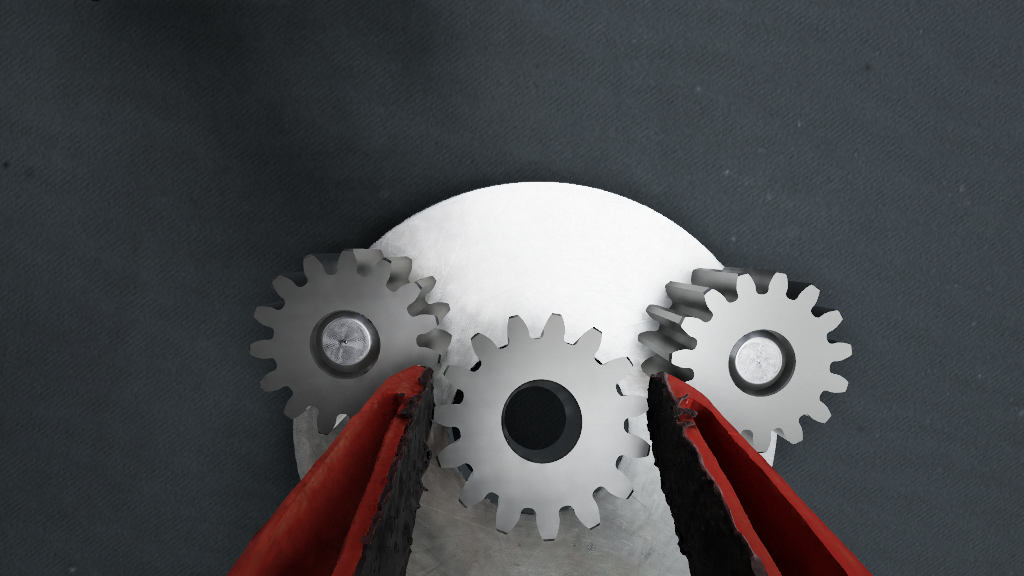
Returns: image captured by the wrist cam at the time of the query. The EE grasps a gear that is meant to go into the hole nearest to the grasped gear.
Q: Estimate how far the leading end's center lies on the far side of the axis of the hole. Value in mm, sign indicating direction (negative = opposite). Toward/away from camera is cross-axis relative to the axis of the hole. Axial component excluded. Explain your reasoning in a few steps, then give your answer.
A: Leading end at (535, 417), hole at (538, 427)
Gap along the axis ≈ 17.7 mm
Pushed straight in, it lands at (530, 395)
Its miss has a component of 33.2 px closer to the camera
Scale that way ≈ 3.47 px/mm
Offset = 33.2 / 3.47 = 9.6 mm
So: -9.6
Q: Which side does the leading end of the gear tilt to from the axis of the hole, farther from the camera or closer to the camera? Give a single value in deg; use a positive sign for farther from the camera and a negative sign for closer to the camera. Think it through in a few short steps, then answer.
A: If it were straight, the gear would be seen about 20° from end-on
It's seen about 3° from end-on
Its rear end leans 20 - 3 = 17° closer to the camera, so its leading end points farther from the camera
So: 17
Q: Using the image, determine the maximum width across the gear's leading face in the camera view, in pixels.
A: 180 px
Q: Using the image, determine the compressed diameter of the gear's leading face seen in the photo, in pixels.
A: 172 px
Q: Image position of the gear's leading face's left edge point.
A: (449, 436)
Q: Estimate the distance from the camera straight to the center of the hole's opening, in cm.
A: 14.1 cm
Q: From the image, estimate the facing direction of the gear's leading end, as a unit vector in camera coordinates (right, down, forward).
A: [0.00, 0.24, 0.97]
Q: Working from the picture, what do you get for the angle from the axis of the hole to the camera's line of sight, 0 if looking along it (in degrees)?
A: 21 degrees
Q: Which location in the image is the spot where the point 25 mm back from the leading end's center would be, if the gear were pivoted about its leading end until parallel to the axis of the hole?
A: (544, 462)
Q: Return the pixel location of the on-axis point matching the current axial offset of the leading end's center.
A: (544, 454)
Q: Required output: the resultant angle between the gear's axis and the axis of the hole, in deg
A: 18 degrees
